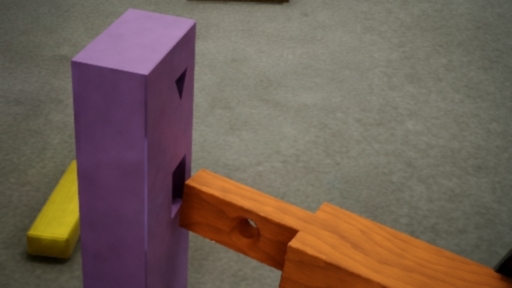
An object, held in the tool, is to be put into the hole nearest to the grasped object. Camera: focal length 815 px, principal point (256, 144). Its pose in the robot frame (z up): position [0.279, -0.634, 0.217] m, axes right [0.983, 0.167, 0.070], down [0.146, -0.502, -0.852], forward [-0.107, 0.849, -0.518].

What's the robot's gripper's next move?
Swing the object's back end 10° up in the image and 7° away from the camera, pivoting on its leading end. Twist it 4° counterclockwise, as seen from its back end. Move the object 0.0027 m up in the image and 0.0052 m toward the camera. Then push it straight in.
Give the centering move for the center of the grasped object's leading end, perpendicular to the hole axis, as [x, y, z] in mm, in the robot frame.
[-0.3, -2.6, 5.3]
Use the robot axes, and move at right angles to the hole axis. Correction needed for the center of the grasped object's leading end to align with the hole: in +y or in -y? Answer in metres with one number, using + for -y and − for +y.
0.0026
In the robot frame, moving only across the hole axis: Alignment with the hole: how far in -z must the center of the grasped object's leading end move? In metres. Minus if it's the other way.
-0.0053
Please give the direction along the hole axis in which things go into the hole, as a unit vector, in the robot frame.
[-0.99, 0.10, 0.00]
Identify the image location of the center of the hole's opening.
(178, 186)
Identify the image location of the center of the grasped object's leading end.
(190, 197)
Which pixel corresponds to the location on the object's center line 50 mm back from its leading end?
(323, 253)
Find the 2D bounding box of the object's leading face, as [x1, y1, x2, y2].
[178, 167, 202, 226]
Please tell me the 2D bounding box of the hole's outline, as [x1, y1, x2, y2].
[171, 152, 185, 219]
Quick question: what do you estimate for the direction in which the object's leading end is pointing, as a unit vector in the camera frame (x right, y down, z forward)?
[-0.88, -0.34, 0.32]
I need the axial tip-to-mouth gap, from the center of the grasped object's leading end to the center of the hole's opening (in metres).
0.0033 m
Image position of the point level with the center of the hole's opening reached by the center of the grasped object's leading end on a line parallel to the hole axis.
(181, 195)
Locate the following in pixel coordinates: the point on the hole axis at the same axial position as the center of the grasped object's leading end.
(188, 188)
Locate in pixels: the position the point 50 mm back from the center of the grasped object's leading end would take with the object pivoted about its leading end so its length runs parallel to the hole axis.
(333, 229)
